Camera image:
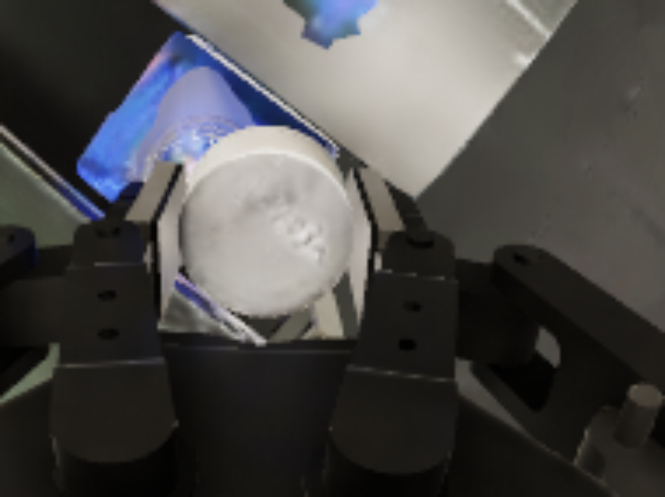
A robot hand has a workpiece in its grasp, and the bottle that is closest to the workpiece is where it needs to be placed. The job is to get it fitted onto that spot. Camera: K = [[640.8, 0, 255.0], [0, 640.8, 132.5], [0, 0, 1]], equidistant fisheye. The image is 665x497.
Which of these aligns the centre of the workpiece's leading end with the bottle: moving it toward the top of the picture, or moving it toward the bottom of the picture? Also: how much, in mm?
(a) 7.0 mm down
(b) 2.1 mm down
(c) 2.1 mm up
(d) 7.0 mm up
b
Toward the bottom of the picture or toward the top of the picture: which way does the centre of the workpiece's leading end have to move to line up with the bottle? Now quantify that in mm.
2.1 mm down
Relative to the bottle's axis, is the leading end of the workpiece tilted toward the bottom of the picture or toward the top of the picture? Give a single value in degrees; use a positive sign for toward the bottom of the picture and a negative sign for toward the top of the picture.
-4.9
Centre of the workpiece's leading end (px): (266, 205)
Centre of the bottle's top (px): (197, 193)
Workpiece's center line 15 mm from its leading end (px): (266, 225)
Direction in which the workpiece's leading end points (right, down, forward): [0.02, -0.20, 0.98]
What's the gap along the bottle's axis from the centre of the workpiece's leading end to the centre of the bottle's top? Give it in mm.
Can't tell exactly when looking along the axis: about 8 to 27 mm. A look from the side would help.
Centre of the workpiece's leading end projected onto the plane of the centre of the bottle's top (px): (267, 186)
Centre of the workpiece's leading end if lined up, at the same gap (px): (186, 212)
